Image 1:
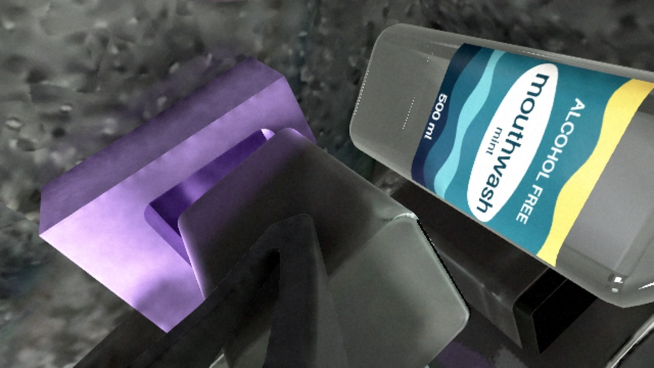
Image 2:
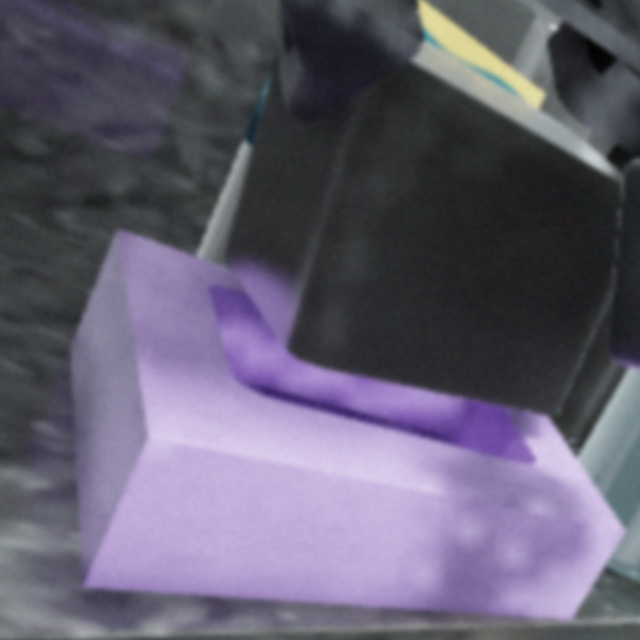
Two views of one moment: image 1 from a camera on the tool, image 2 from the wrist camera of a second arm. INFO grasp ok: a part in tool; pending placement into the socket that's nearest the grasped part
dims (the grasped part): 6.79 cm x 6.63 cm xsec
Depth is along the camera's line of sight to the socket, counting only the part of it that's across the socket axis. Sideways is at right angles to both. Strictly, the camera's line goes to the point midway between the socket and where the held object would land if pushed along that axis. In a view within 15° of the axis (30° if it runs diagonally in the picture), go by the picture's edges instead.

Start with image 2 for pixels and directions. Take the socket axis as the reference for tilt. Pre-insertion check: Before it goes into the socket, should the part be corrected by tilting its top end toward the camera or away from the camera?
Its top end should be tilted 2° away from the camera.

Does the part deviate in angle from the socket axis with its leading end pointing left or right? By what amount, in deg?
5 degrees right

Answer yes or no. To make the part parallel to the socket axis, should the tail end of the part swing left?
no

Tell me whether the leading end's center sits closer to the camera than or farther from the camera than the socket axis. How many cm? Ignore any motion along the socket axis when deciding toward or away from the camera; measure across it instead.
1.2 cm farther

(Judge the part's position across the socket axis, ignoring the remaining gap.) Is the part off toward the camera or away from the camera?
away from the camera

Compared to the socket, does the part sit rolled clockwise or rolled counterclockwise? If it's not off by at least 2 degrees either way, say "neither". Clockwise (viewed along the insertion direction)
counterclockwise

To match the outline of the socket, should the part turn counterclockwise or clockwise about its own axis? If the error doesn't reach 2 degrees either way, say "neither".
clockwise

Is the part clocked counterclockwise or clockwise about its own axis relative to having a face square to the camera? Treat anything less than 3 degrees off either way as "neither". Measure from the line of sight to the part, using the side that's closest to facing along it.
counterclockwise
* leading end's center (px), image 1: (275, 218)
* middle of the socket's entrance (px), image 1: (243, 216)
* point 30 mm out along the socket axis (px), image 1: (267, 251)
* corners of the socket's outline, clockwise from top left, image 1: (136, 211), (268, 122), (323, 220), (221, 296)
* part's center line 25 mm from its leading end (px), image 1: (295, 244)
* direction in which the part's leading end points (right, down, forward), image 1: [-0.46, -0.38, 0.80]
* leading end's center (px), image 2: (408, 343)
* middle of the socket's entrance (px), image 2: (388, 381)
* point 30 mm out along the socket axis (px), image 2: (428, 302)
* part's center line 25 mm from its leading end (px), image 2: (433, 276)
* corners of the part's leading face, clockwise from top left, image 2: (216, 249), (486, 330), (565, 420), (292, 364)
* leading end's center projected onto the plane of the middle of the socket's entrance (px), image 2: (395, 369)
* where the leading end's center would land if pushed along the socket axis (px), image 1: (266, 207)

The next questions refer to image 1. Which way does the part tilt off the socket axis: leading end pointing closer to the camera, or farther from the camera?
farther

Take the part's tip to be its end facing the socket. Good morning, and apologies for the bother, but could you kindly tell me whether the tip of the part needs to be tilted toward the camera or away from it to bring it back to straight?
Toward
